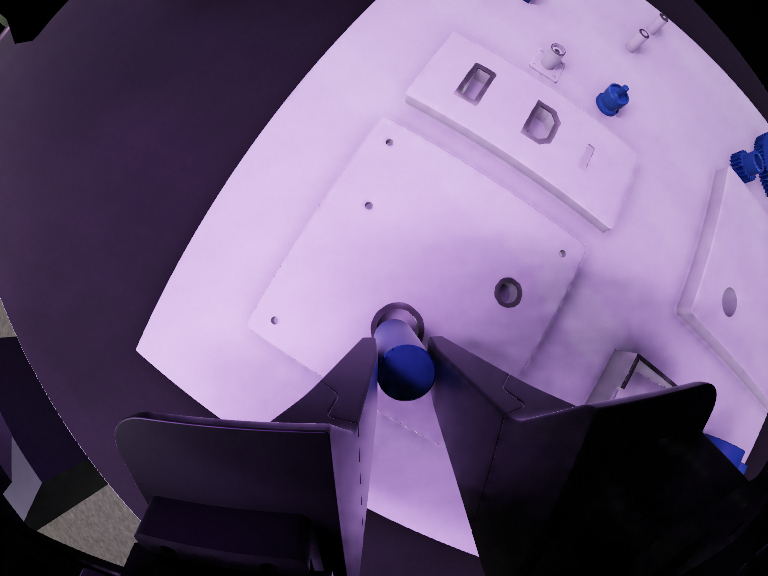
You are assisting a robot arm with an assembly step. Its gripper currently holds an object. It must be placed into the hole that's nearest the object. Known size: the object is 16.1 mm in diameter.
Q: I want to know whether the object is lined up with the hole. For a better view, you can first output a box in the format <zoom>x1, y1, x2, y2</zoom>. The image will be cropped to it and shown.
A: <zoom>340, 290, 440, 390</zoom>
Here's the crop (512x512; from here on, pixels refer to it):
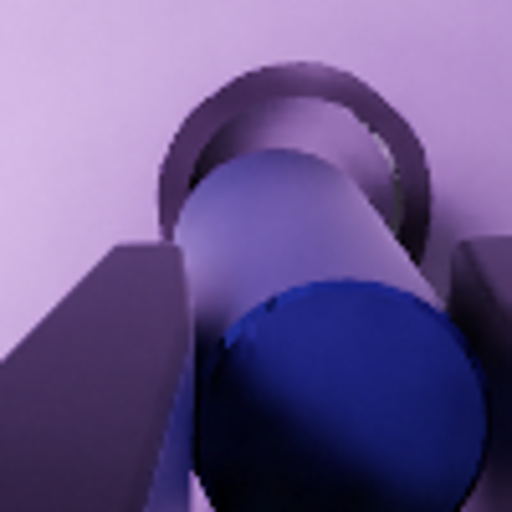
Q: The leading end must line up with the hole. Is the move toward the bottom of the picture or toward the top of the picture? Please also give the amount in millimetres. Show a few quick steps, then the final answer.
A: Leading end at [276, 250], hole at [295, 205]
Gap along the axis ≈ 2.4 mm
Pushed straight in, it lands at [275, 247]
Its miss has a component of 41.4 px toward the bottom of the picture
Scale that way ≈ 12.62 px/mm
Offset = 41.4 / 12.62 = 3.3 mm
=> up, 3.3 mm
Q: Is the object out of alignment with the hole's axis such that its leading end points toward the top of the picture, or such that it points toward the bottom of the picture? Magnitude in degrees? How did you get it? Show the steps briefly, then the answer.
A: Leading end at [276, 250]
30 mm back along its center line: [310, 342]
If it were straight, that would be at [293, 297]
The difference has a component of 44.6 px toward the bottom of the picture
At about 15.95 px/mm, that's 44.6 / 15.95 = 2.8 mm
Its back end leans asin(2.8 / 30) = 5° that way, so its leading end points toward the top of the picture
=> up, 5°
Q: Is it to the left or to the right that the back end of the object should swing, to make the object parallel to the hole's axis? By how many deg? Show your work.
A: Leading end at [276, 250]
30 mm back along its center line: [310, 342]
If it were straight, that would be at [293, 297]
The difference has a component of 17.4 px to the right
At about 16.16 px/mm, that's 17.4 / 16.16 = 1.1 mm
Its back end leans asin(1.1 / 30) = 2° that way, so its leading end points to the left
=> left, 2°
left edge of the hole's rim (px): [185, 205]
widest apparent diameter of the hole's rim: 218 px
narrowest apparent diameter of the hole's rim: 212 px
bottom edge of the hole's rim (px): [295, 314]
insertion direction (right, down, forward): [-0.01, 0.04, 1.00]
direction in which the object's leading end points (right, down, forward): [-0.05, -0.05, 1.00]
